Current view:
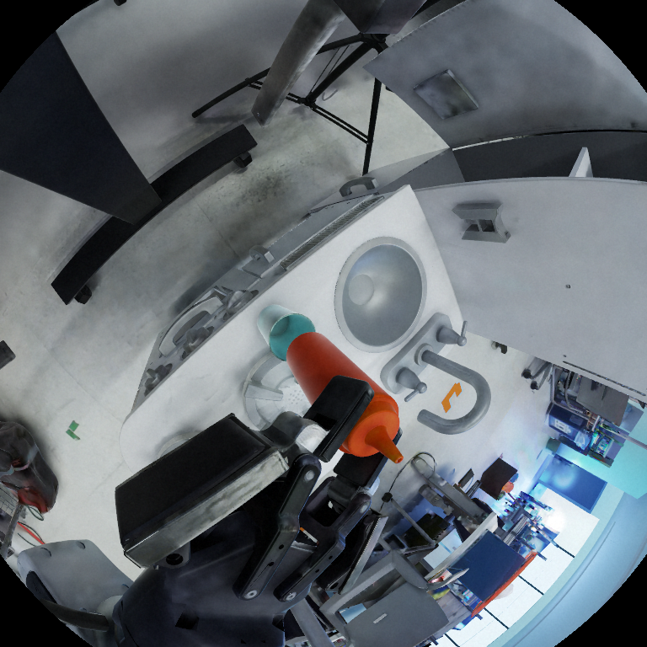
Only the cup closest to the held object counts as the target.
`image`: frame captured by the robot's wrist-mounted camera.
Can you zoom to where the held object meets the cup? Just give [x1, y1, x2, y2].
[200, 250, 460, 510]
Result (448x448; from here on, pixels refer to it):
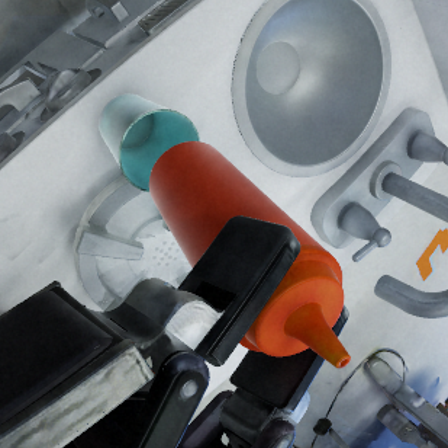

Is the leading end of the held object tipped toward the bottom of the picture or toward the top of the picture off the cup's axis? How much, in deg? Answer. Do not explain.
3° up

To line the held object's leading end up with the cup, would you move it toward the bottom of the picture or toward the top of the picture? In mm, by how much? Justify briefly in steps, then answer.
Leading end at [188, 179], cup at [161, 152]
Gap along the axis ≈ 60.6 mm
Pushed straight in, it lands at [143, 138]
Its miss has a component of 15.8 px toward the top of the picture
Scale that way ≈ 1.79 px/mm
Offset = 15.8 / 1.79 = 8.8 mm
Answer: 8.8 mm down

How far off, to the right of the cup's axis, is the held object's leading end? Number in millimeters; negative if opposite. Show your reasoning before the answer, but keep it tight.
Leading end at [188, 179], cup at [161, 152]
Gap along the axis ≈ 60.6 mm
Pushed straight in, it lands at [143, 138]
Its miss has a component of 17.2 px to the left
Scale that way ≈ 1.79 px/mm
Offset = 17.2 / 1.79 = 9.6 mm
Answer: -9.6

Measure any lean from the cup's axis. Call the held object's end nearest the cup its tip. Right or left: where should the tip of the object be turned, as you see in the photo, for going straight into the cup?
left

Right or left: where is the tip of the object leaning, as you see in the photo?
right

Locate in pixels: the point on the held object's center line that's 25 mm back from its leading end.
[210, 206]

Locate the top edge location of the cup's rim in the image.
[159, 111]

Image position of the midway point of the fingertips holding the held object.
[298, 264]

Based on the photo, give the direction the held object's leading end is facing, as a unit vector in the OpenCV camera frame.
[-0.37, -0.31, 0.88]

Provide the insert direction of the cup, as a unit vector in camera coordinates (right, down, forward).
[-0.44, -0.25, 0.86]

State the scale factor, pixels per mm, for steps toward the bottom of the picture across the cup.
1.8

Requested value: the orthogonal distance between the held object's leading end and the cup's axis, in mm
13.1
